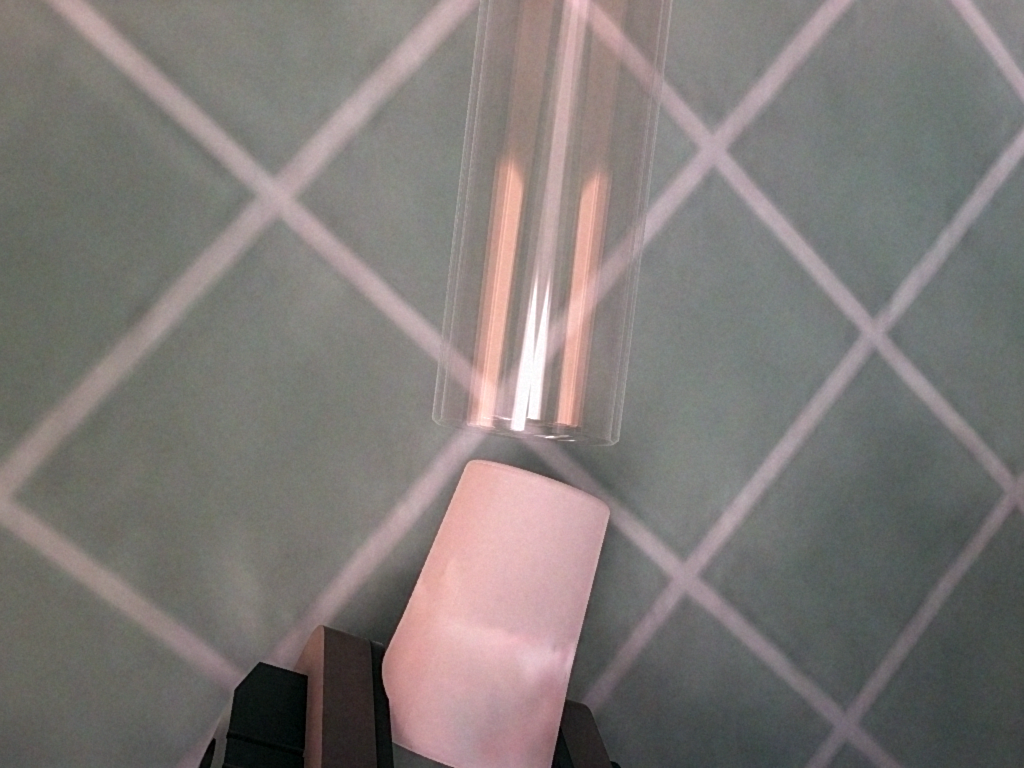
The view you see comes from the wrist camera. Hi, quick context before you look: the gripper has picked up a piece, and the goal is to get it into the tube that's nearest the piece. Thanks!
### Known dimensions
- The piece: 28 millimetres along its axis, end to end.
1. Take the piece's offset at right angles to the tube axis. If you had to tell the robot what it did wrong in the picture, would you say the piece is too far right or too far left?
I'd say it's too far right.
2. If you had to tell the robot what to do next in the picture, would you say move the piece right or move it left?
I'd say move it left.
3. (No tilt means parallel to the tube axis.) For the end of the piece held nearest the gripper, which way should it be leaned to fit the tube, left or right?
right
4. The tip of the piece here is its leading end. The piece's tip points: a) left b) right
b
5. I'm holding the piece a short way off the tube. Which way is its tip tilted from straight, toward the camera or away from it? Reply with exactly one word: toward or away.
away
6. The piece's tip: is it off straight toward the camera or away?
Away, by 14°.
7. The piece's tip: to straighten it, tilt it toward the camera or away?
Toward, by 14°.
